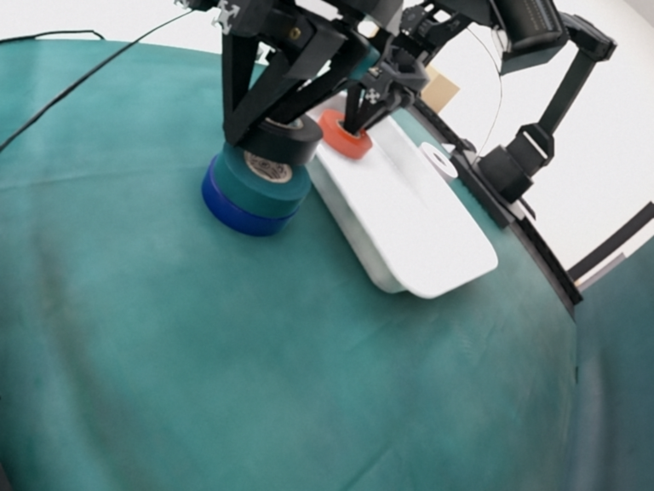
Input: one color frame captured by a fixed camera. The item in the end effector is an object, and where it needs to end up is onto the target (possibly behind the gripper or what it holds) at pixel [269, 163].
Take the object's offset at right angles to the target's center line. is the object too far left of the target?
yes
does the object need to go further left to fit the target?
no
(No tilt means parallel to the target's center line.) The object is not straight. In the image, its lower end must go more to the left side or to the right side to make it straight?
left
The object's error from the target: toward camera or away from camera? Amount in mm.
Away from camera, 11 mm.
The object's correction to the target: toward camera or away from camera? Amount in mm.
Toward camera, 11 mm.
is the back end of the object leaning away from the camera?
yes
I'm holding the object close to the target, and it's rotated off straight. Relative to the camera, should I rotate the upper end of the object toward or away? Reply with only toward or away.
toward
